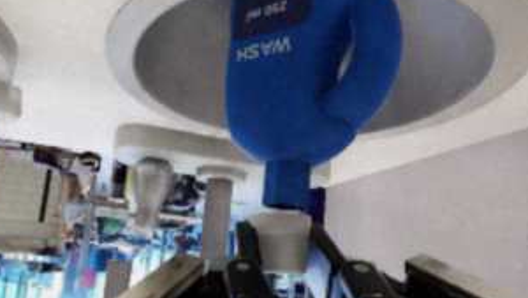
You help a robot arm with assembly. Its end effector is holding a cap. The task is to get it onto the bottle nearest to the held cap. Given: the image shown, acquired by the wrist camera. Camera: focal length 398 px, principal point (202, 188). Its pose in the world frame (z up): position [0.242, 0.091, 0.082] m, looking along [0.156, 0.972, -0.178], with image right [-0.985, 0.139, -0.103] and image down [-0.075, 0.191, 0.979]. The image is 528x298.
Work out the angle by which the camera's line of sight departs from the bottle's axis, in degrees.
81°

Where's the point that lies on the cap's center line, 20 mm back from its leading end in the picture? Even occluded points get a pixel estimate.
(279, 265)

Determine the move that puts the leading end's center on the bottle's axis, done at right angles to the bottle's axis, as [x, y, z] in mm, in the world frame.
[-2.1, 1.8, 0.0]

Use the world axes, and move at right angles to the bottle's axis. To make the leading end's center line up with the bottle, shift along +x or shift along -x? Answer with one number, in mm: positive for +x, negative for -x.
-2.1

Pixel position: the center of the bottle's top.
(284, 207)

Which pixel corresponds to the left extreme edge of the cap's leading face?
(248, 216)

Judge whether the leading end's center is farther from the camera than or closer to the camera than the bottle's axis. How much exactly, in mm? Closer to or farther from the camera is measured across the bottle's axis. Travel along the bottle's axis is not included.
Hard to tell from this view: somewhere between 5.0 mm closer and 15.0 mm farther. A closer look or another angle would help.

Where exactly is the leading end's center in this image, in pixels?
(279, 216)

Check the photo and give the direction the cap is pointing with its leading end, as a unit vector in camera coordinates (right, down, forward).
[0.03, -0.98, 0.19]

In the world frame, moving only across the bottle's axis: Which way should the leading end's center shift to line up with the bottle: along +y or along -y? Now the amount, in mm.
Hard to tell from this view: somewhere between 5.0 mm -y and 15.0 mm +y. I'd look again from closer, or from another side.

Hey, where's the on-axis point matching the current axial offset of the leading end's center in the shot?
(284, 217)

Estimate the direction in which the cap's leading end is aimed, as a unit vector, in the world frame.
[0.07, 0.01, -1.00]

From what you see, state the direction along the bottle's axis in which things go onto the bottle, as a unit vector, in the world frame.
[0.00, 0.00, -1.00]

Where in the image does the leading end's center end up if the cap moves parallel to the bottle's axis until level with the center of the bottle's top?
(280, 206)

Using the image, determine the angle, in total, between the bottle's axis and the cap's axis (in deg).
4°
